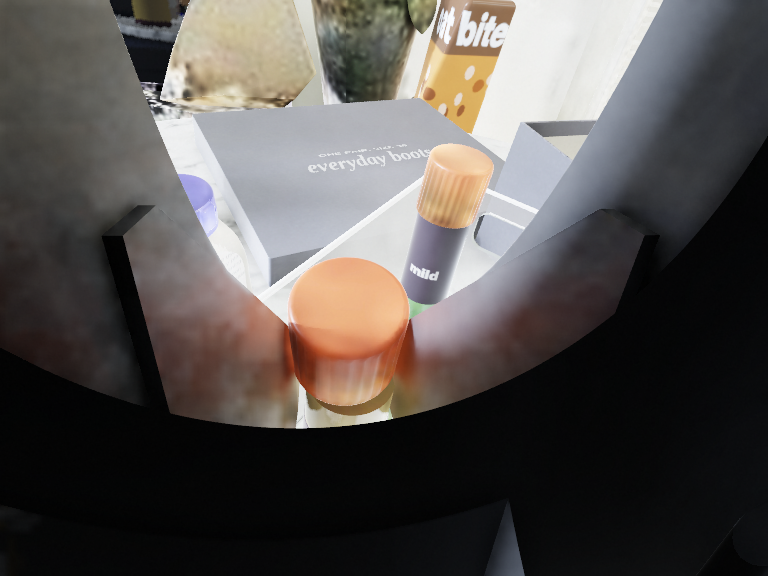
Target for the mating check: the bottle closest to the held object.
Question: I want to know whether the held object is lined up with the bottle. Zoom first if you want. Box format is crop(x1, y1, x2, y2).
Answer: crop(270, 230, 470, 430)
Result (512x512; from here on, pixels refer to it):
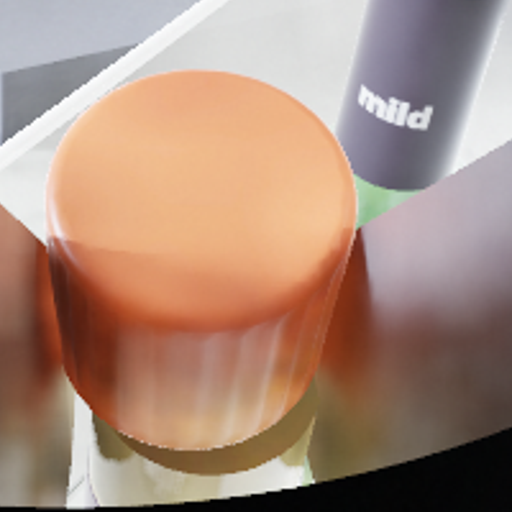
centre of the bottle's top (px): (209, 372)
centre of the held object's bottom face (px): (192, 322)
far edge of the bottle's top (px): (219, 284)
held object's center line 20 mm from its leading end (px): (204, 196)
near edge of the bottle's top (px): (196, 475)
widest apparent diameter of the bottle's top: 227 px
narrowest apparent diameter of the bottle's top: 189 px
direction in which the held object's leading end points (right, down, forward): [-0.11, 0.59, 0.80]
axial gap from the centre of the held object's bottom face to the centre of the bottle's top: 3.8 mm
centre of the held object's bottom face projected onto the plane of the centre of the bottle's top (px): (189, 348)
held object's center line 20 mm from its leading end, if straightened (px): (211, 161)
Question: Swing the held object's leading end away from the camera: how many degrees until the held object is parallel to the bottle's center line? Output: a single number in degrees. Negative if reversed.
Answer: -10
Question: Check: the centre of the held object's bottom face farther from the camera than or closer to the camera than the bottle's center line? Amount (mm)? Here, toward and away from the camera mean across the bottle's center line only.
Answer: farther, 2.4 mm
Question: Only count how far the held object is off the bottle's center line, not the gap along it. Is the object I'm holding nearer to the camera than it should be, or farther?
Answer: It's farther than it should be.
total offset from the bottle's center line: 3.1 mm
